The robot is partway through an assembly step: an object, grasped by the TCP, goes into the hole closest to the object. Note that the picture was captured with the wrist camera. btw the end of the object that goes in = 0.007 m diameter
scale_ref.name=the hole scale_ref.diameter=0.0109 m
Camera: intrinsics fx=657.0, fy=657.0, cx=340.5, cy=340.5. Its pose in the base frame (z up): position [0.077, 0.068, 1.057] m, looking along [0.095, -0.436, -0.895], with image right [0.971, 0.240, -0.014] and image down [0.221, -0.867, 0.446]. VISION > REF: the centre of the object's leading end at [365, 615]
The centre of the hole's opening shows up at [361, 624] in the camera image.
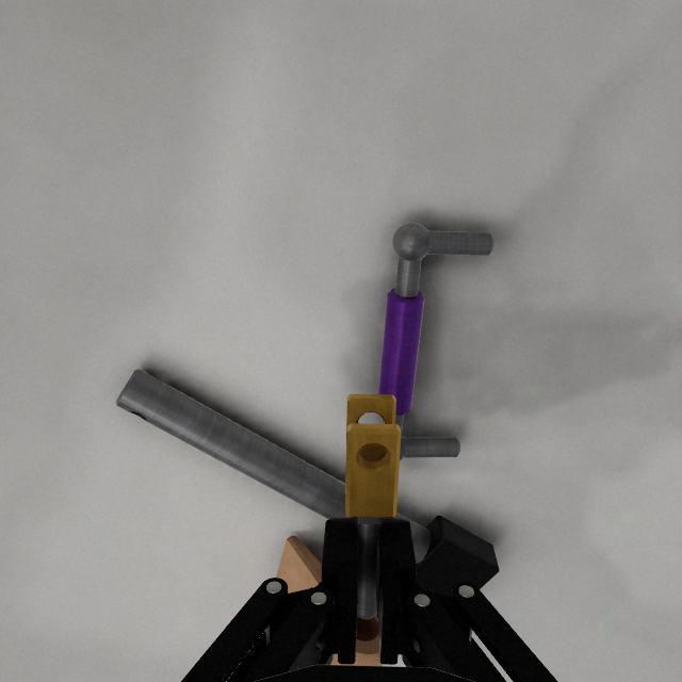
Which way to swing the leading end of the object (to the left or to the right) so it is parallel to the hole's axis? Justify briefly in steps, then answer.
Leading end at [365, 615]
50 mm back along its center line: [371, 457]
If it were straight, that would be at [419, 471]
The difference has a component of 50.0 px to the left
At about 4.22 px/mm, that's 50.0 / 4.22 = 11.8 mm
Its back end leans asin(11.8 / 50) = 14° that way, so its leading end points to the right
Answer: Left

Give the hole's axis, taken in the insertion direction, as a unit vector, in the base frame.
[0.00, -1.00, 0.00]

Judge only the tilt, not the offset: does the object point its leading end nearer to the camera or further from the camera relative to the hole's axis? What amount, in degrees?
0 degrees

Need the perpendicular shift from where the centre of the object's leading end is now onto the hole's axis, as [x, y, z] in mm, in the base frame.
[3.1, 0.0, -9.7]

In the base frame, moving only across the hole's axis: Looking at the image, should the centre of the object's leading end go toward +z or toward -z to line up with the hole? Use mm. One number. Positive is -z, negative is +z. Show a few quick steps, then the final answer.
Move to the right ≈ 0.1 mm, along [0.95, 0.00, 0.30]
Move further from the camera ≈ 10.2 mm, along [0.30, 0.00, -0.95]
z: 0.1 × 0.3 + 10.2 × -0.95 = -9.7 mm
Answer: 9.7

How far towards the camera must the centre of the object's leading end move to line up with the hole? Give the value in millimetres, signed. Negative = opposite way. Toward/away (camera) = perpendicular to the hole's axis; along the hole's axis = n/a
-10.2

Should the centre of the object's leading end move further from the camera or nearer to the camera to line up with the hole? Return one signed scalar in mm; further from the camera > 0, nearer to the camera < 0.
10.2

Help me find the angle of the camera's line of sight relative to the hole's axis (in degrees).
43 degrees

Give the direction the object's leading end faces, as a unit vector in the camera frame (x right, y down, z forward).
[-0.01, 0.92, 0.38]

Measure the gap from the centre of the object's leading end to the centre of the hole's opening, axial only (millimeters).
14.9 mm

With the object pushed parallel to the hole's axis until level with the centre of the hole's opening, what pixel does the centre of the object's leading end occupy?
[351, 651]
